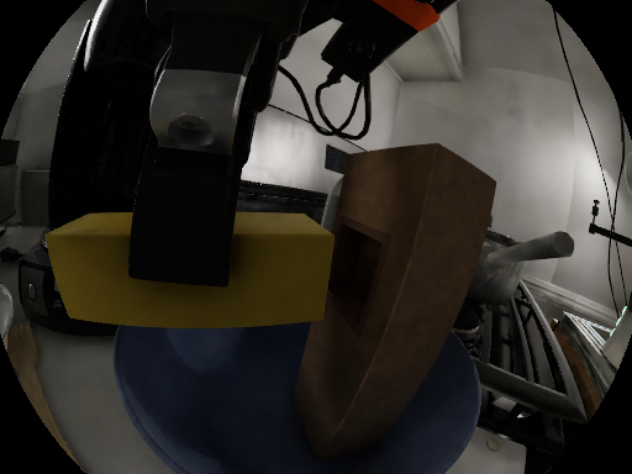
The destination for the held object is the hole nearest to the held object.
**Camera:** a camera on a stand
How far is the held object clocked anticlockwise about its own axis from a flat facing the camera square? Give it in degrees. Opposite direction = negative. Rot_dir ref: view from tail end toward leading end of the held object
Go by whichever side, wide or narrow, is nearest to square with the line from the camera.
-24
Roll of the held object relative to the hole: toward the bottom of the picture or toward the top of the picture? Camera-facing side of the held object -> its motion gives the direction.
Down
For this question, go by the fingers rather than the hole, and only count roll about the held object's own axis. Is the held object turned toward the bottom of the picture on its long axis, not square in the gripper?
Yes
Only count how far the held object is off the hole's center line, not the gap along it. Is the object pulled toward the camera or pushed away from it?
pulled
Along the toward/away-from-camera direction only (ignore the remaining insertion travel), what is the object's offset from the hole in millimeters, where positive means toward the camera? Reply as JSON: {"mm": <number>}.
{"mm": 2}
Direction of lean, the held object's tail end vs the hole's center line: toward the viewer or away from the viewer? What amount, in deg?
1° away
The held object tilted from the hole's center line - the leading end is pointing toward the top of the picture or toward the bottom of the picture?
Up
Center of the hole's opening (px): (350, 270)
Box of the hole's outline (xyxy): [327, 223, 382, 326]
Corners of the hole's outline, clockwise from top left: (342, 223), (382, 243), (358, 326), (327, 288)
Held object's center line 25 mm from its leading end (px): (232, 264)
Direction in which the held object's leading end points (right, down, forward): [0.94, 0.00, 0.35]
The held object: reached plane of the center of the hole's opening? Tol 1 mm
No
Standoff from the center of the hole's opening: 15 mm
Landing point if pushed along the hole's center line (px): (353, 265)
